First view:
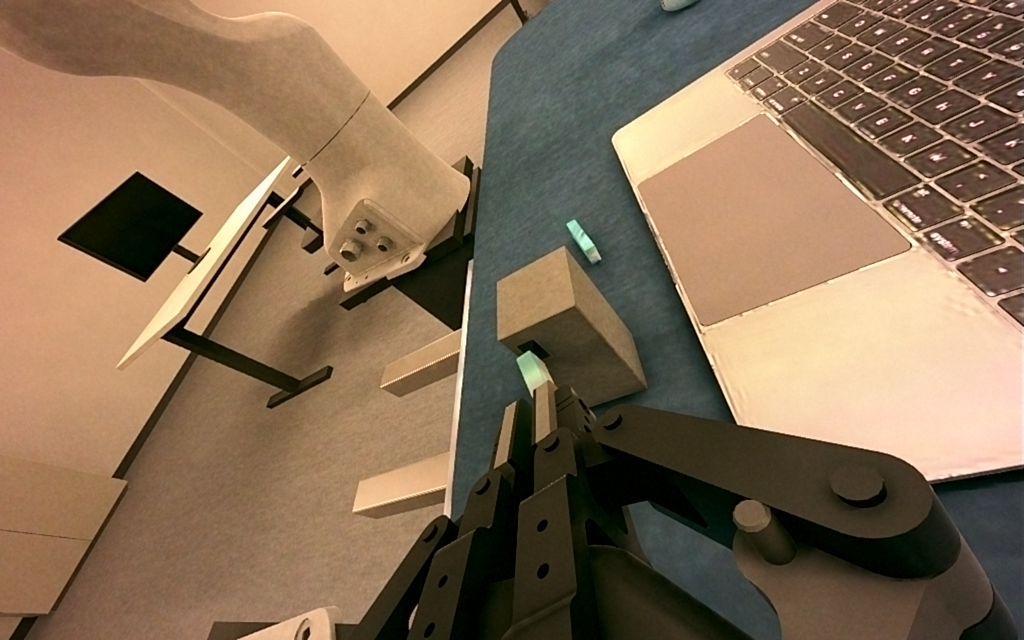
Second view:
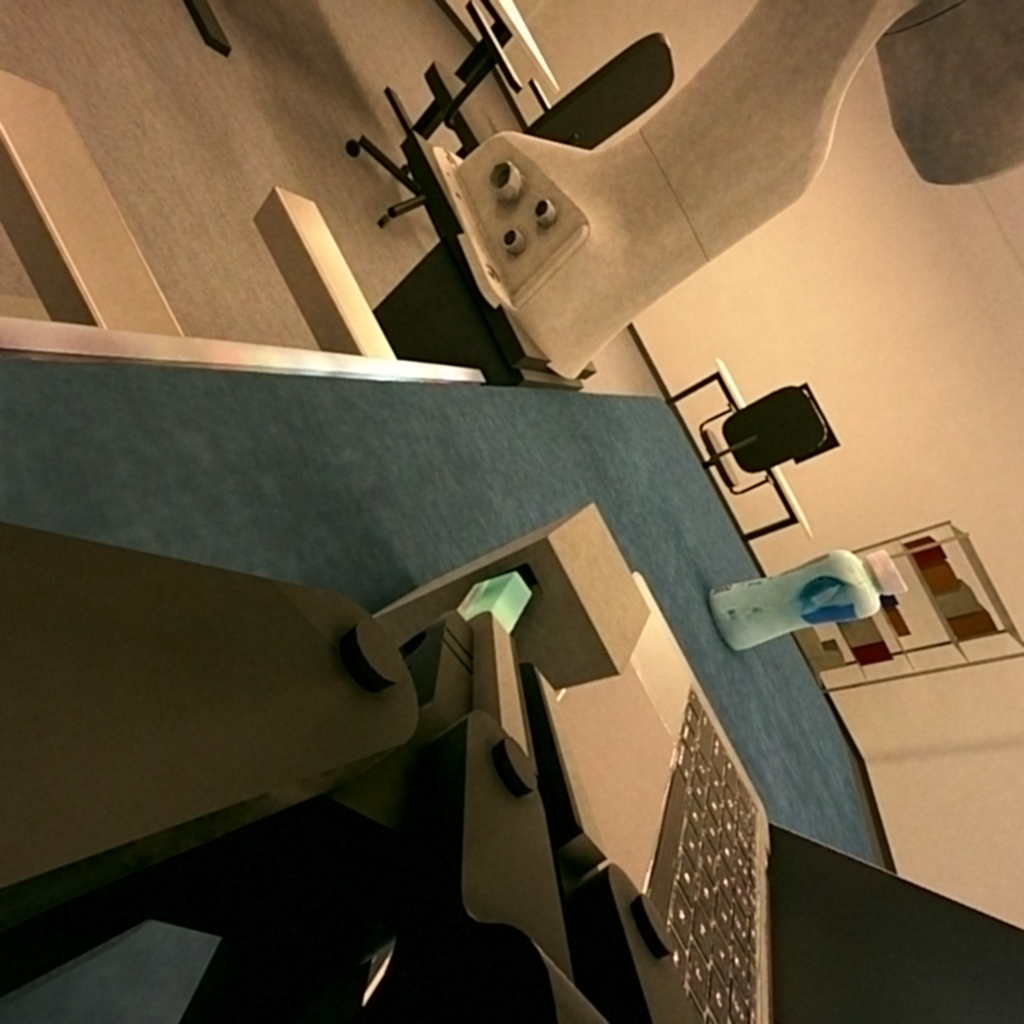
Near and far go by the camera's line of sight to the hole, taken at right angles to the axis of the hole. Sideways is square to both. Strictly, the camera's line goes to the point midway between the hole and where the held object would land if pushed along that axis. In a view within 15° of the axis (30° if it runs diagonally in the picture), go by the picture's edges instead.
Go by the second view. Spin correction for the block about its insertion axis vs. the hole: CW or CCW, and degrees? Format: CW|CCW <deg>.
CCW 3

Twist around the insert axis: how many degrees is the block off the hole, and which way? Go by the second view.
3°, clockwise

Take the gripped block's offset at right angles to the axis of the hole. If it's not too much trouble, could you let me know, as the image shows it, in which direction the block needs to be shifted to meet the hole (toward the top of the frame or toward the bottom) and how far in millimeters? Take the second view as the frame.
Toward the bottom of the frame, 1 mm

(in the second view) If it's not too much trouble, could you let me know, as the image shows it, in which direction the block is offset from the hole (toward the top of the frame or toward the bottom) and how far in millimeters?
Toward the top of the frame, 1 mm

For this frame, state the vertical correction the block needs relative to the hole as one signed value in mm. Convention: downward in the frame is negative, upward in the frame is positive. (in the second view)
-1 mm

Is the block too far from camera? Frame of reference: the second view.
No

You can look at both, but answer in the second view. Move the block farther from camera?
Yes

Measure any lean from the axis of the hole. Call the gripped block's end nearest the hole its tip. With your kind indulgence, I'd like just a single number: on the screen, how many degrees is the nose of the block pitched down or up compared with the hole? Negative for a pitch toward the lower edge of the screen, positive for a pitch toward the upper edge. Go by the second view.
+13°

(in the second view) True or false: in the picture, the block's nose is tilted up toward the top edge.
True

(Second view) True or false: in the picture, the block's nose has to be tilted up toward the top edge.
False
